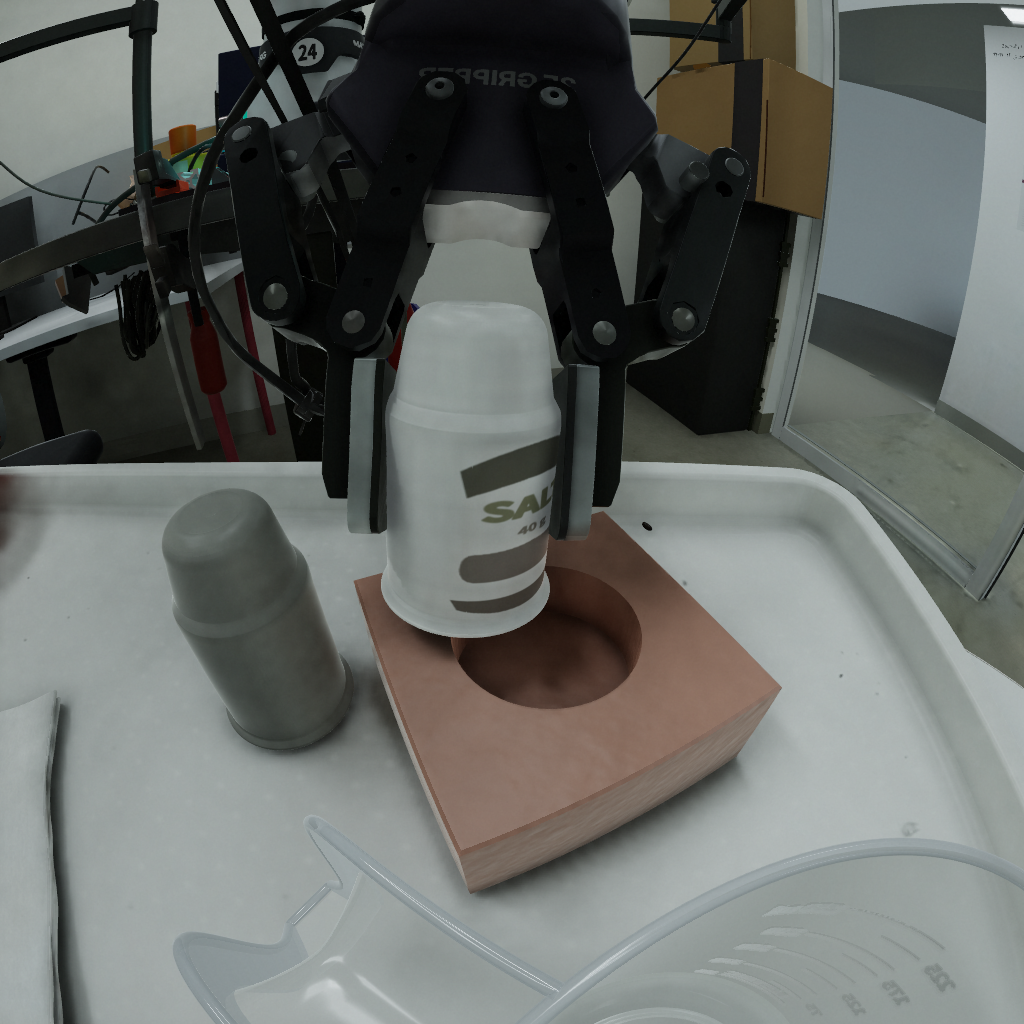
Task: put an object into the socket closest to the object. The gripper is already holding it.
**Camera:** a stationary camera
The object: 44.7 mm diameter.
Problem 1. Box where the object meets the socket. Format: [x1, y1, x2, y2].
[80, 220, 690, 830]
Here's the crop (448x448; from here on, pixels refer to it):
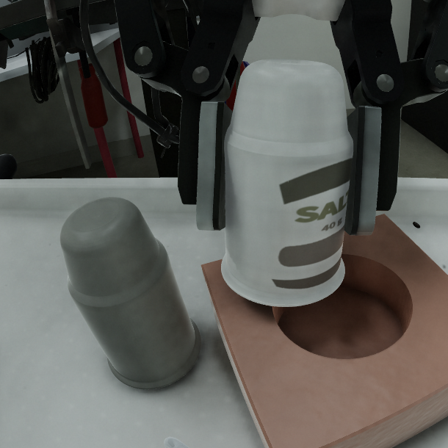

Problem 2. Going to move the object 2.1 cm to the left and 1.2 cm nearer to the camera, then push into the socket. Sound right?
No. That move goes the wrong way. Swing the object's back end 3.9° to the left and 7.1° nearer to the camera, pivoting on its bottom. Move the object 2.1 cm to the right and 1.2 cm nearer to the camera. Then guide it straight in.
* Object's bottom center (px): (283, 269)
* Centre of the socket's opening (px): (343, 300)
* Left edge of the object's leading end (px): (223, 265)
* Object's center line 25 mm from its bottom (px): (285, 208)
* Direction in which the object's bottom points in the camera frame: [-0.08, 0.88, 0.46]
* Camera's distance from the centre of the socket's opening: 13.1 cm
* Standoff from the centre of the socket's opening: 0.4 cm
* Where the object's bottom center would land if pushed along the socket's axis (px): (283, 276)
